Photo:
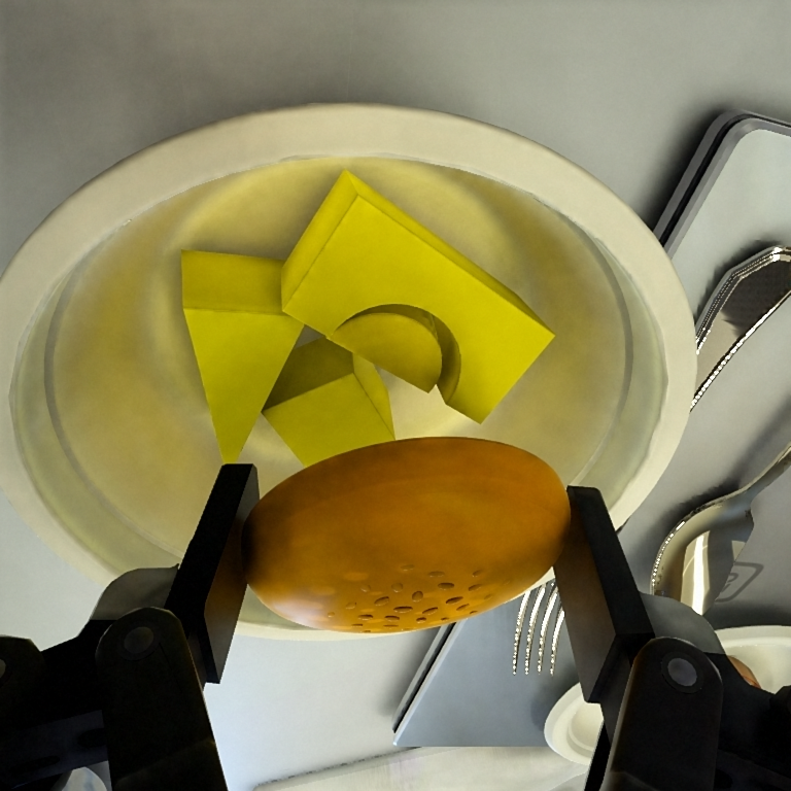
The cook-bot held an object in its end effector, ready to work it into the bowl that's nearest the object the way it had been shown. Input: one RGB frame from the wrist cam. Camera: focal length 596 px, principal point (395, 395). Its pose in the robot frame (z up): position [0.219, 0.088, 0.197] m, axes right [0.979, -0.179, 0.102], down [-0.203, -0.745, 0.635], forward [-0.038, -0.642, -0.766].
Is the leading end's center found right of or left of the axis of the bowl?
Right

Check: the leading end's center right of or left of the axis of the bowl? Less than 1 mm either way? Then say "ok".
Right

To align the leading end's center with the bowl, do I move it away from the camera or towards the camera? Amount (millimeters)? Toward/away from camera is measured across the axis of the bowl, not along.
Towards, 5.9 mm

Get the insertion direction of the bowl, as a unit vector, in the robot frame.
[0.00, 0.00, -1.00]

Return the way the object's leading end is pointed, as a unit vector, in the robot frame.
[0.00, 0.20, -0.98]

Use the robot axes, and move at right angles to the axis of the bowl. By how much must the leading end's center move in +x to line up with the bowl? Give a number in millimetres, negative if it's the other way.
-8.3

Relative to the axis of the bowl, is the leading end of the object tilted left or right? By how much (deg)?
Left, 1°

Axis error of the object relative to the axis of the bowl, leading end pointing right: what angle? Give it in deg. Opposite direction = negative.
-1

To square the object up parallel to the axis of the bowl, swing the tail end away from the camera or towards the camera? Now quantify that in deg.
Towards, 11°

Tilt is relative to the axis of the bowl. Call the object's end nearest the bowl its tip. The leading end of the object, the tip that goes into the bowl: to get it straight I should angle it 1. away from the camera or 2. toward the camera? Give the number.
1

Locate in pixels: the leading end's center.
(403, 526)

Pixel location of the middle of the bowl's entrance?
(356, 467)

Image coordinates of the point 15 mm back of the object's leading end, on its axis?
(414, 593)

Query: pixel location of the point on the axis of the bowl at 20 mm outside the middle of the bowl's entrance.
(361, 539)

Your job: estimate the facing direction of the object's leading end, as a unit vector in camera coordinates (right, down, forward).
[-0.13, -0.77, 0.62]

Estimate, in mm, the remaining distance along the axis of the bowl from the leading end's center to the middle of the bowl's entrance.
13.5 mm

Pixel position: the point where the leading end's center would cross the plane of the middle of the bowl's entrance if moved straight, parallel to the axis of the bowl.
(397, 480)

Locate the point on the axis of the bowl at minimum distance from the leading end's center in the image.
(360, 514)
